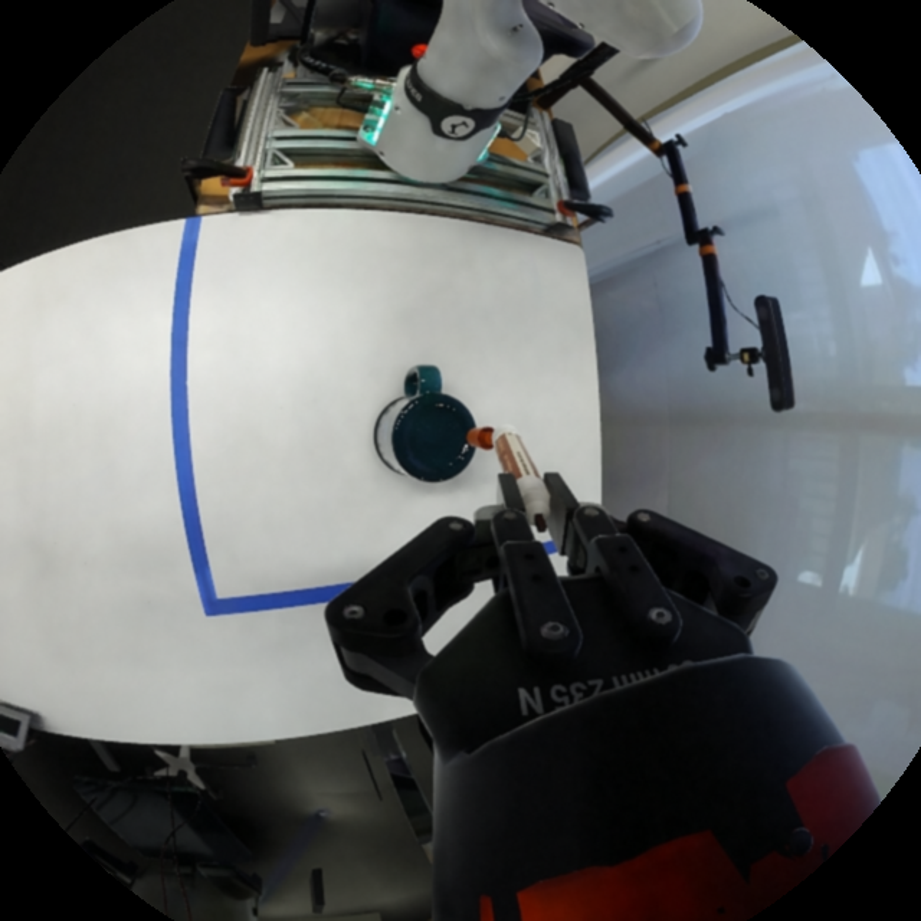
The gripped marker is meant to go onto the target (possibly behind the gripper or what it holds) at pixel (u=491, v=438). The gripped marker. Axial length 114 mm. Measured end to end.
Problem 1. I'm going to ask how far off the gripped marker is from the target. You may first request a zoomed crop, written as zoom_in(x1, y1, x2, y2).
zoom_in(420, 360, 570, 510)
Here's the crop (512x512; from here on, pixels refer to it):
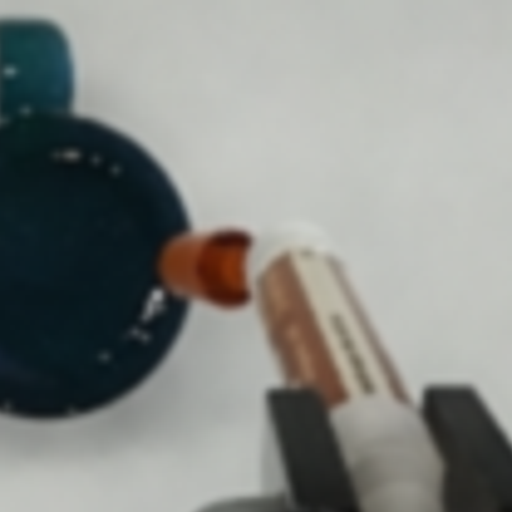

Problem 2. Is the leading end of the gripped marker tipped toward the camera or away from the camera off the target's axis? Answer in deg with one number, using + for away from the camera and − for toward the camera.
21

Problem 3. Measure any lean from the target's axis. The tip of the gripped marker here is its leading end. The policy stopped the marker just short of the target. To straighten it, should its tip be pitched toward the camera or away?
Its tip should be pitched toward the camera.

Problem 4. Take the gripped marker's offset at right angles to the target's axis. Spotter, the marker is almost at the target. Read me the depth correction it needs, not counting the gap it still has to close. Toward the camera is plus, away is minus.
-8 mm

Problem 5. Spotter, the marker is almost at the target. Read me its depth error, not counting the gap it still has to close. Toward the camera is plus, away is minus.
+8 mm

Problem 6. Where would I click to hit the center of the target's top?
(243, 269)

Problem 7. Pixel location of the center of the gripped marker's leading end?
(291, 264)

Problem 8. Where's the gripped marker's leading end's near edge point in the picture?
(245, 256)

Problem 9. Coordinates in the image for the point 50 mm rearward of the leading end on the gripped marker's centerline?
(332, 365)

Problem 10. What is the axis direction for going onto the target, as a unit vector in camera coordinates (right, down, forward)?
[-0.40, -0.08, 0.91]

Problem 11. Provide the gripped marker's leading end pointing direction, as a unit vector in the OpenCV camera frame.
[-0.02, -0.37, 0.93]

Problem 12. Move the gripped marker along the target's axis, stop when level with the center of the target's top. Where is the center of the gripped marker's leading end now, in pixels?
(211, 260)
